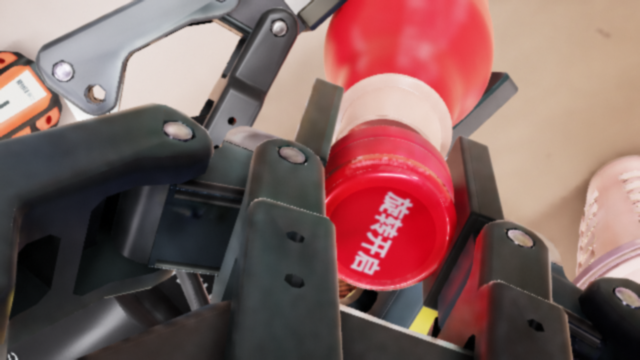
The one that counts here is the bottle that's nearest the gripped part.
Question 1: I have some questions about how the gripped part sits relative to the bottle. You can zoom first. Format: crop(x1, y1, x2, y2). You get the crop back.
crop(270, 90, 460, 280)
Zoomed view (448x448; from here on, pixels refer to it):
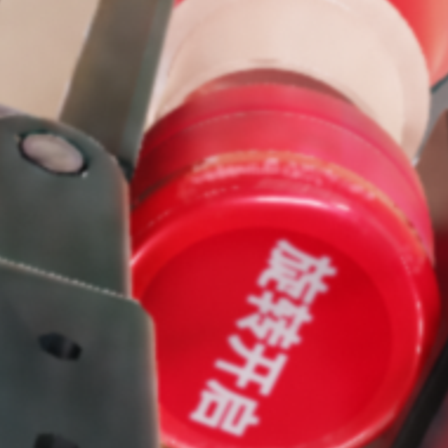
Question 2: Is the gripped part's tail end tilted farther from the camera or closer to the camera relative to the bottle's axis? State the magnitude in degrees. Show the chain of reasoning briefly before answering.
If it were straight, the gripped part would be seen about 29° from end-on
It's seen about 27° from end-on
Its tail end leans 29 - 27 = 2° closer to the camera, so its leading end points farther from the camera
Answer: 2° closer
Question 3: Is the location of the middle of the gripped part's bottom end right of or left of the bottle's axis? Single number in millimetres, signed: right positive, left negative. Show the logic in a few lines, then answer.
Leading end at (265, 227), bottle at (268, 178)
Gap along the axis ≈ 8.8 mm
Pushed straight on, it lands at (276, 182)
Its miss has a component of 8.9 px right
Scale that way ≈ 10.9 px/mm
Offset = 8.9 / 10.9 = 0.8 mm
Answer: 0.8
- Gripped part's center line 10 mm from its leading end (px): (263, 283)
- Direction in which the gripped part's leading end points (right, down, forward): [0.09, -0.45, 0.89]
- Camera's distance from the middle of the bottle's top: 16.0 cm
